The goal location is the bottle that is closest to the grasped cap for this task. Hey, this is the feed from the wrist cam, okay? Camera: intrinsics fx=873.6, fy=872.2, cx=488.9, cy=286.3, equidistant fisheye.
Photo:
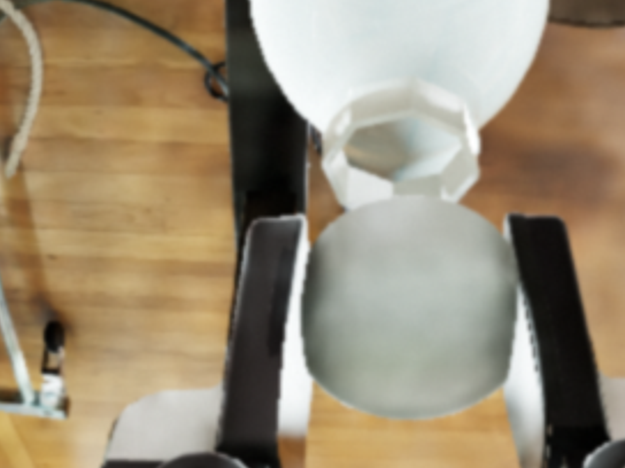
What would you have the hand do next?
Swing the grasped cap's tail end 13° away from the camera, pivoting on its leading end. Move the grasped cap 1.7 mm away from the camera. Then push it straight on.
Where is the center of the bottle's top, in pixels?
(401, 170)
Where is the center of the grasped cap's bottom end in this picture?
(410, 286)
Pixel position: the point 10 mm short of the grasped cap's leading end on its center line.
(412, 335)
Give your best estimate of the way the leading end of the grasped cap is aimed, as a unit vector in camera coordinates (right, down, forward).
[-0.09, -0.62, 0.78]
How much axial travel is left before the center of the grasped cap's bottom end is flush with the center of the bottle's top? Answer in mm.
24.5 mm
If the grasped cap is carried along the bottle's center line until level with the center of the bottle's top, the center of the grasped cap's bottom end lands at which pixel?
(405, 162)
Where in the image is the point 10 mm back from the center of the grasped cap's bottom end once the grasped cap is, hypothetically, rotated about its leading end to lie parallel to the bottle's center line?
(413, 347)
